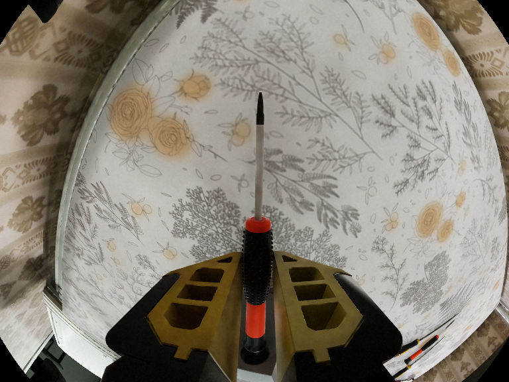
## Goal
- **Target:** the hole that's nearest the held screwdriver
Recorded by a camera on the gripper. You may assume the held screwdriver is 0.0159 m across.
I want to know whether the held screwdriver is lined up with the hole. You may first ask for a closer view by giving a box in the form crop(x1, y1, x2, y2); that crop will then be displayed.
crop(200, 282, 300, 382)
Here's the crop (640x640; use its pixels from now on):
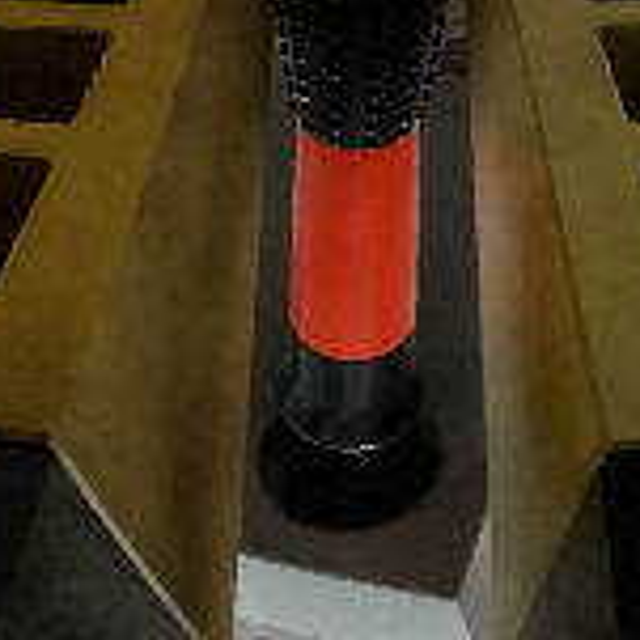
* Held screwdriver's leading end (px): (349, 394)
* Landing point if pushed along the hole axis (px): (353, 405)
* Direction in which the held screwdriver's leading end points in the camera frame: [-0.01, 0.96, 0.28]
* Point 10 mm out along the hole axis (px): (331, 411)
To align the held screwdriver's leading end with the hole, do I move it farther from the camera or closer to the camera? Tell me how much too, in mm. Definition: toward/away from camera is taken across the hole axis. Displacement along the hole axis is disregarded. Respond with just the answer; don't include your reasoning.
5.9 mm closer
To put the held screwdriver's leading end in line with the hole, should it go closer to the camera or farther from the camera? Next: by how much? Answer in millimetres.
5.9 mm closer
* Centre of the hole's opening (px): (349, 453)
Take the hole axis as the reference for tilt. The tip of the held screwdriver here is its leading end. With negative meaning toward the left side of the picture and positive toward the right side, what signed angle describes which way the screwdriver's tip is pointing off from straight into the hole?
-10°
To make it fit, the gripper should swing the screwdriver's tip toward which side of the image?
Right
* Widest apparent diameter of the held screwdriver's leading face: 150 px
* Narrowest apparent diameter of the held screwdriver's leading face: 117 px
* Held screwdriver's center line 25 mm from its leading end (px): (353, 267)
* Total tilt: 11 deg
